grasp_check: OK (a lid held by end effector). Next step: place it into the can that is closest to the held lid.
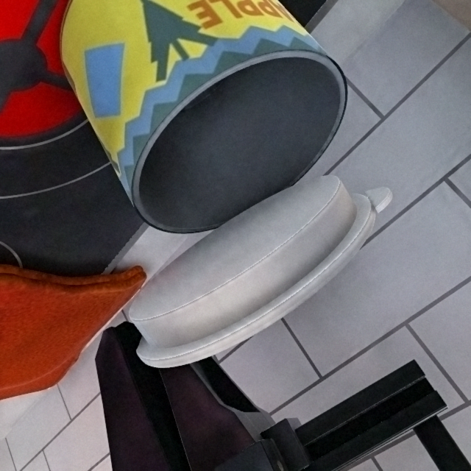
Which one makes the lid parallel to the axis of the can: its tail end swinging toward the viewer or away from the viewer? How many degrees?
toward, 35 degrees
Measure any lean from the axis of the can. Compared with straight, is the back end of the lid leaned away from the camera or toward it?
Away from the camera
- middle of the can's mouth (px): (245, 157)
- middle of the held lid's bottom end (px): (230, 241)
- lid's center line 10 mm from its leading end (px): (253, 274)
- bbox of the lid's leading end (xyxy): [127, 174, 340, 319]
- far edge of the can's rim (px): (268, 201)
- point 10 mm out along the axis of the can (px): (264, 185)
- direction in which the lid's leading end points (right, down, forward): [-0.54, -0.82, -0.19]
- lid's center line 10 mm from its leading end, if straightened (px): (251, 275)
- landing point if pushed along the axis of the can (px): (194, 182)
